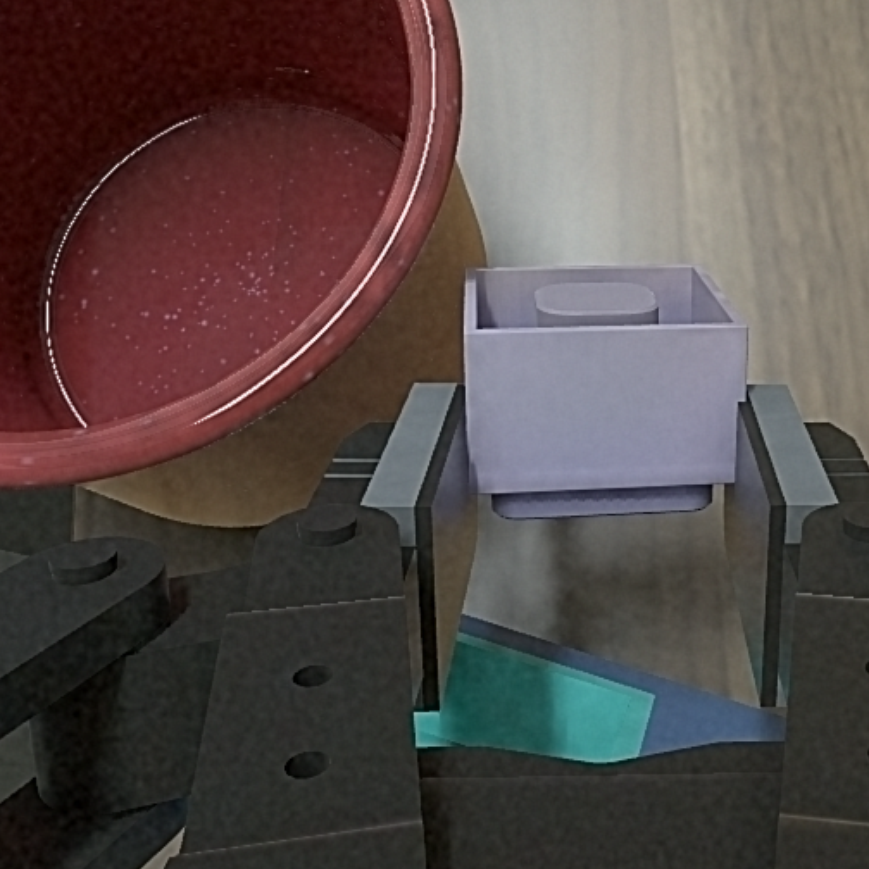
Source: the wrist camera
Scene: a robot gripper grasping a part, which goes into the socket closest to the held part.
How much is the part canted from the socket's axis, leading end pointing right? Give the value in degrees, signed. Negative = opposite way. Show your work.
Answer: Leading end at (595, 474)
20 mm back along its center line: (595, 324)
If it were straight, that would be at (639, 325)
The difference has a component of 42.0 px left
At about 7.99 px/mm, that's 42.0 / 7.99 = 5.3 mm
Its back end leans asin(5.3 / 20) = 15° that way, so its leading end points right
So: +15

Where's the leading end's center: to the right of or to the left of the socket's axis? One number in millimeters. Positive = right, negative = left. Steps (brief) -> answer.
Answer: Leading end at (595, 474), socket at (492, 706)
Gap along the axis ≈ 31.1 mm
Pushed straight in, it lands at (530, 696)
Its miss has a component of 34.3 px right
Scale that way ≈ 7.77 px/mm
Offset = 34.3 / 7.77 = 4.4 mm
So: +4.4

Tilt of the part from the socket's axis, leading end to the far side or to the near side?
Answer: far side

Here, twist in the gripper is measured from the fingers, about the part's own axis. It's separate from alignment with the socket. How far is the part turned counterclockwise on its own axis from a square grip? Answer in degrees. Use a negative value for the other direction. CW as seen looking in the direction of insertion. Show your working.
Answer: Across its leading end, its midline runs from (490, 478) to (698, 469)
Square in the fingers, that would run from (491, 474) to (699, 473)
So it's rolled about 6° counterclockwise
So: +6

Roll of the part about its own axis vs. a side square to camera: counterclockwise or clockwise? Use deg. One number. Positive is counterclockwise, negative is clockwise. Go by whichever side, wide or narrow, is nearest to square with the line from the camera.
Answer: +5

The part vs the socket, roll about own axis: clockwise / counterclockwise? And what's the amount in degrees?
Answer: counterclockwise, 16°

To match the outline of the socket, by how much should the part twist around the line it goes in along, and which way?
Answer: Clockwise, 16°.

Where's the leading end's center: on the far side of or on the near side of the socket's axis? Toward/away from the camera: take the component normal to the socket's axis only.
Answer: far side

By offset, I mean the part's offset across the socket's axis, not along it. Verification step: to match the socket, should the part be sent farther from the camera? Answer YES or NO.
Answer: NO

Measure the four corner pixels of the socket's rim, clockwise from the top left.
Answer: (409, 625), (631, 696), (595, 808), (322, 718)

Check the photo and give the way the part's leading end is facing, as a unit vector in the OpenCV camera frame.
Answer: [-0.02, 0.96, 0.27]

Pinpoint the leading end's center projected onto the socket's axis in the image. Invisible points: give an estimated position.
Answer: (558, 475)
